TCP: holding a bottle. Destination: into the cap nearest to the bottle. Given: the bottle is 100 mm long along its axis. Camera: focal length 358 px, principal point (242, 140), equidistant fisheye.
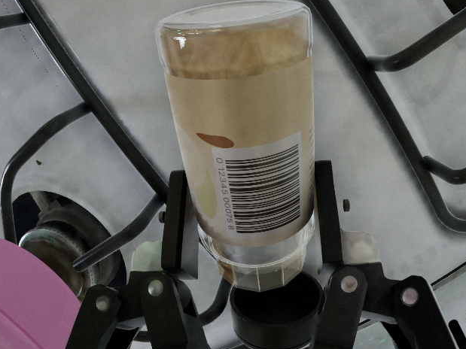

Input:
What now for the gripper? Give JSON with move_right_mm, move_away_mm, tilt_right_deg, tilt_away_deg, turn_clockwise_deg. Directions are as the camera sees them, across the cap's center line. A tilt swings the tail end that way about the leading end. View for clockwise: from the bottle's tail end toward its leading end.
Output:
{"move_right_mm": 6.6, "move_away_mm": 2.2, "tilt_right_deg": 2, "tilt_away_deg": 13, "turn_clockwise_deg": 0}
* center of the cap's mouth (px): (276, 293)
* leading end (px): (260, 256)
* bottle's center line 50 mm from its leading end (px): (249, 157)
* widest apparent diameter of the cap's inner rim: 87 px
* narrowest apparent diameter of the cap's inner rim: 56 px
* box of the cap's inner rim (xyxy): [233, 268, 319, 324]
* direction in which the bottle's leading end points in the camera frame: [0.11, 0.87, 0.49]

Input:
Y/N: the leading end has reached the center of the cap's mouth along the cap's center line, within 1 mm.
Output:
no
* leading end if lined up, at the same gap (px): (275, 252)
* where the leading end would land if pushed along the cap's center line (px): (262, 297)
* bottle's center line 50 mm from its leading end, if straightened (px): (254, 143)
